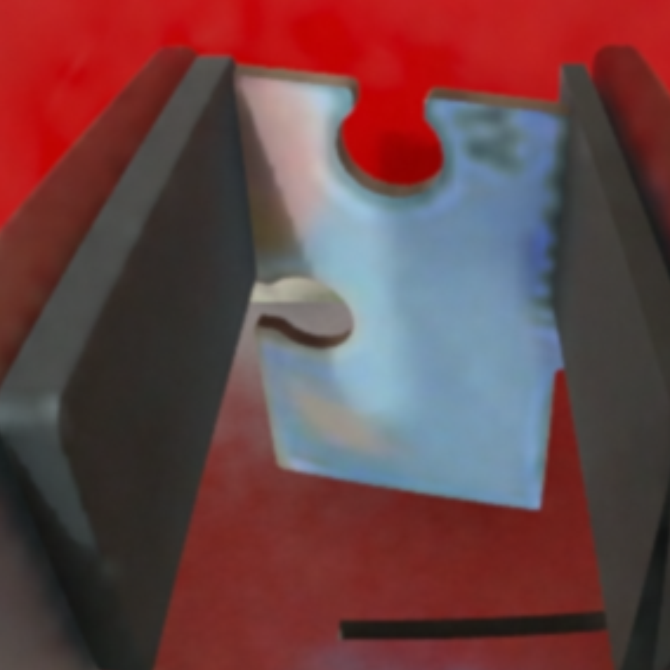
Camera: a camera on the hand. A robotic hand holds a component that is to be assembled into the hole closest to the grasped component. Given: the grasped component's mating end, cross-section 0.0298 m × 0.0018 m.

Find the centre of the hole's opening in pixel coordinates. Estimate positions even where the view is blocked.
[474, 628]
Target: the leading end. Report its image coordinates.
[404, 487]
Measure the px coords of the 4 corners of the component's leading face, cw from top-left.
[282, 455], [535, 504], [533, 517], [277, 467]
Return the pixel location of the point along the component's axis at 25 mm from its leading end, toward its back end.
[402, 326]
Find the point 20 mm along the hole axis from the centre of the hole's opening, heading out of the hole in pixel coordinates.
[477, 496]
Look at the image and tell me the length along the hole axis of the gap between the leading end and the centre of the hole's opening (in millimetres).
17 mm
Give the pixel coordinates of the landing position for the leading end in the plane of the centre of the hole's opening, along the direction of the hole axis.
[408, 599]
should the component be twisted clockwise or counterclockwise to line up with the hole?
counterclockwise
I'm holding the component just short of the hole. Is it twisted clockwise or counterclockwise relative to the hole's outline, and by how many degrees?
Clockwise, 13.9 degrees.
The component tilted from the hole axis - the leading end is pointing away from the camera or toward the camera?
away
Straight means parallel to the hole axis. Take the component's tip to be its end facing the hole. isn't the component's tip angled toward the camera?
no
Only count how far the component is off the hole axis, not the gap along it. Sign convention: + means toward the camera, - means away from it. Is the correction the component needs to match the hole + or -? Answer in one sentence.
The correction is +.
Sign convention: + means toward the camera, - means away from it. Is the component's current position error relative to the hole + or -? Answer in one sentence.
The error is -.
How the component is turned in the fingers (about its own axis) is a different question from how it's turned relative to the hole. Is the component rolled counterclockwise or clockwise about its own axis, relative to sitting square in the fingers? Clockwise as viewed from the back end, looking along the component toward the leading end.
clockwise
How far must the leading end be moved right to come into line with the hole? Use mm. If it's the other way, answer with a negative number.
8
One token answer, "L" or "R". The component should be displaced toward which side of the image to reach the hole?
R
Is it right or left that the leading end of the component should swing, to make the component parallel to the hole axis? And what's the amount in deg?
right, 1.4°
